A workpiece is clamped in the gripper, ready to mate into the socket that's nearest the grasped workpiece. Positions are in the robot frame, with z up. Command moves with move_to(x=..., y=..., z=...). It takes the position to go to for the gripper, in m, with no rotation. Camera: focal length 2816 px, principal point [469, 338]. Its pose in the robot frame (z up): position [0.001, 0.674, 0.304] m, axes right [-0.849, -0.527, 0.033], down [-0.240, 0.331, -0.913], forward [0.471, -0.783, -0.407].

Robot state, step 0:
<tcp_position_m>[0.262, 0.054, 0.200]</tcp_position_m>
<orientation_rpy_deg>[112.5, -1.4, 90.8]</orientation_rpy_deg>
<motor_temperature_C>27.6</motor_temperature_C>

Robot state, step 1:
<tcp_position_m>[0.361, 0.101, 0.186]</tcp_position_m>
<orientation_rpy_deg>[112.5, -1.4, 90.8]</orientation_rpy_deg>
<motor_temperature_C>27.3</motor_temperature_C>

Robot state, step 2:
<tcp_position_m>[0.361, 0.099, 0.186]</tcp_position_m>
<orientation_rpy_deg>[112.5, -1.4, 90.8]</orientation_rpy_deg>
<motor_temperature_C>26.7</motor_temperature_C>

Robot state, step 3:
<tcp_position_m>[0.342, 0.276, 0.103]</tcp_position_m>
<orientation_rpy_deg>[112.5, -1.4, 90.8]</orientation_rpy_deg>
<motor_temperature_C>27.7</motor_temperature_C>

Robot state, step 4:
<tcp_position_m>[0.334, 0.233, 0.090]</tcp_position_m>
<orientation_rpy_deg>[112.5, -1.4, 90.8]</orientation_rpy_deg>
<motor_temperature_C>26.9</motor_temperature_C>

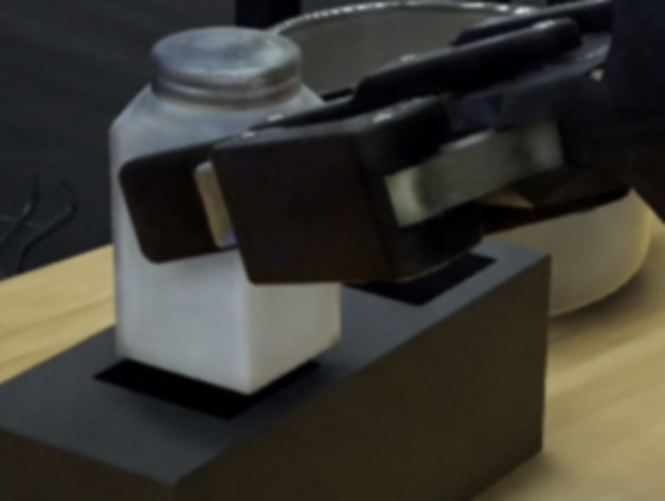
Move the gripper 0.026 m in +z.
move_to(x=0.334, y=0.233, z=0.116)

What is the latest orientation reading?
[112.5, -1.4, 90.8]
